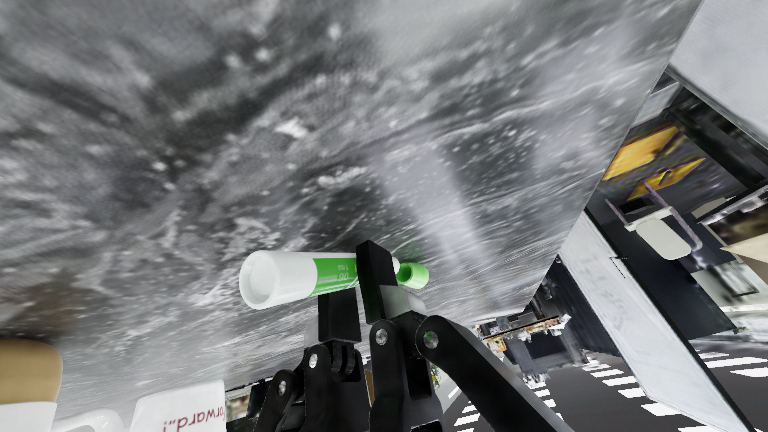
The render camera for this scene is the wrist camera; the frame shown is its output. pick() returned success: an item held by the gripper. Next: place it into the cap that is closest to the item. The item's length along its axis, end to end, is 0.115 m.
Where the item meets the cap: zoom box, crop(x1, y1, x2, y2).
crop(350, 230, 450, 330)
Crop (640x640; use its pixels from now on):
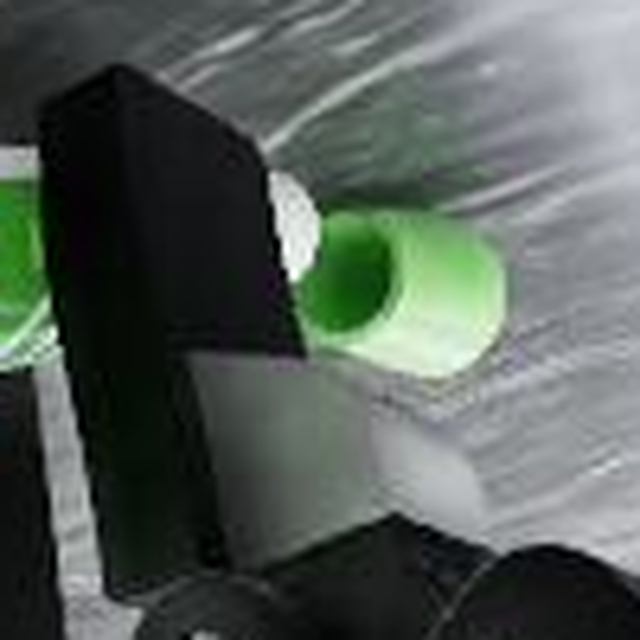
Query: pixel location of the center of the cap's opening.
[341, 272]
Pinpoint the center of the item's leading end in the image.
[311, 232]
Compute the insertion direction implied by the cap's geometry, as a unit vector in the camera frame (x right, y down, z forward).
[0.55, 0.29, 0.79]
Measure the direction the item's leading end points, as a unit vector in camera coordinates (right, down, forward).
[0.43, 0.13, 0.89]
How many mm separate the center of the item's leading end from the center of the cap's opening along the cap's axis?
1.3 mm
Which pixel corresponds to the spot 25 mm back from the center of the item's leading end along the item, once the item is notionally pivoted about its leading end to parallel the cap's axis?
[183, 197]
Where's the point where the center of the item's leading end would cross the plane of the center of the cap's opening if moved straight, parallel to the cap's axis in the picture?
[317, 234]
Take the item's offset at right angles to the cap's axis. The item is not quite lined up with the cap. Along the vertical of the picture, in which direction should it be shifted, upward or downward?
Downward
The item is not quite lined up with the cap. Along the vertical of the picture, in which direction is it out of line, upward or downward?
Upward
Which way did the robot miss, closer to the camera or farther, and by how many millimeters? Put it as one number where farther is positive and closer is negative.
+4.1 mm
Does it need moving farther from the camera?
No.
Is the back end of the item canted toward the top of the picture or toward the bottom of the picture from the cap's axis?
Down
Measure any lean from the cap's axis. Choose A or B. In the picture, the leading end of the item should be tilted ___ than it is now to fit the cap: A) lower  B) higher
A
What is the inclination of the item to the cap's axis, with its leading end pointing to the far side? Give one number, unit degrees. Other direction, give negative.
10
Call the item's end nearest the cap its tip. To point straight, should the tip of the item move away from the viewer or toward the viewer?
toward
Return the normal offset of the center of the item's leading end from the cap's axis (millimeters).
5.4
